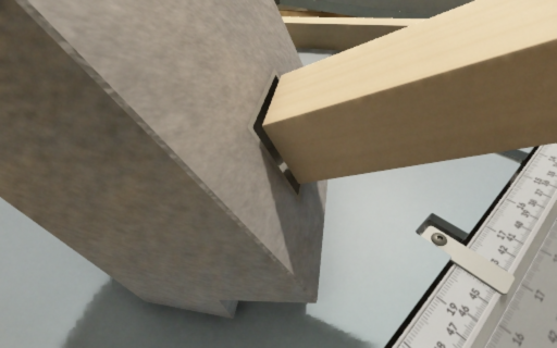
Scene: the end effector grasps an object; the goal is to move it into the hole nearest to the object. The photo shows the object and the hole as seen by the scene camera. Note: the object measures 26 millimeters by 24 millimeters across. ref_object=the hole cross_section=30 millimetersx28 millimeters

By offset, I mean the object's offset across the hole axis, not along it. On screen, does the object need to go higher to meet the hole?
No

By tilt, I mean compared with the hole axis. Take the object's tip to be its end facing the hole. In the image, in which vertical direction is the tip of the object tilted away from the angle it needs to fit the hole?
Up

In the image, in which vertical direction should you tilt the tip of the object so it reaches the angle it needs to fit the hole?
Down

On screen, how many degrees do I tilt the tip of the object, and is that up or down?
2°, down

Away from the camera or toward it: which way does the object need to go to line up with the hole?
away

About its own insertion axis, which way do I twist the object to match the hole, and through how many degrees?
Clockwise, through 2 degrees.

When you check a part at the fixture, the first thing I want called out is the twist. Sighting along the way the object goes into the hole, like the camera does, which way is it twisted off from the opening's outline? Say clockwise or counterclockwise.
counterclockwise

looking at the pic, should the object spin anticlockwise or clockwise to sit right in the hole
clockwise
